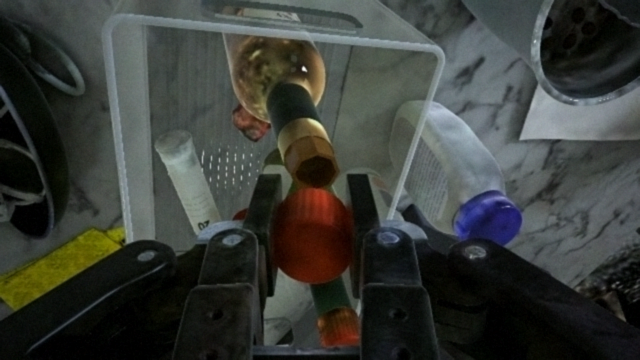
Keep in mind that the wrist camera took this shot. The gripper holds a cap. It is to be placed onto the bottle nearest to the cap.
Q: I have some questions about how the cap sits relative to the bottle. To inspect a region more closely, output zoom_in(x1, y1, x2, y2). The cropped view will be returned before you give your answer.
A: zoom_in(160, 30, 380, 250)
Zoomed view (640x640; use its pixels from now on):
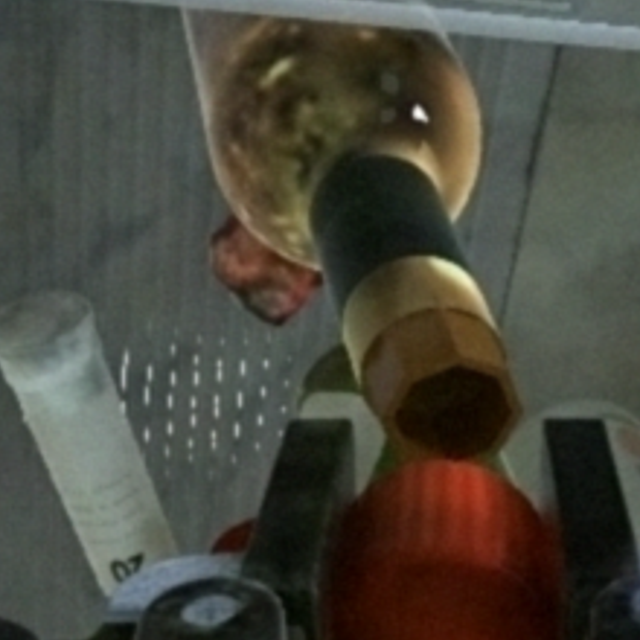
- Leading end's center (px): [444, 549]
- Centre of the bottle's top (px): [452, 417]
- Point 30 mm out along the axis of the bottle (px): [510, 572]
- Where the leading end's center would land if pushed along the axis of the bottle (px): [398, 407]
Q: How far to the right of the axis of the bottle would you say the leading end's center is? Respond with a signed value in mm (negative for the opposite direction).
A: -6.1
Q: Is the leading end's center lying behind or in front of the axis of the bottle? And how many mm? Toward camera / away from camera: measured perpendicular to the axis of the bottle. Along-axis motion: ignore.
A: 4.4 mm in front
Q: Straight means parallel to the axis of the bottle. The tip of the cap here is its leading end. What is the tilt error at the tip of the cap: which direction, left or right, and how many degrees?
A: Right, 9°
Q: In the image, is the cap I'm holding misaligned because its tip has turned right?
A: Yes
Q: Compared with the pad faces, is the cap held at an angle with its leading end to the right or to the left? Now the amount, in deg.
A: 1 deg left
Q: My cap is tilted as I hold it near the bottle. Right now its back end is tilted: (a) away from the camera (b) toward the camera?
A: b
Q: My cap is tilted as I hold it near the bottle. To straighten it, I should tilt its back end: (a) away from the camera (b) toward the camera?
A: a
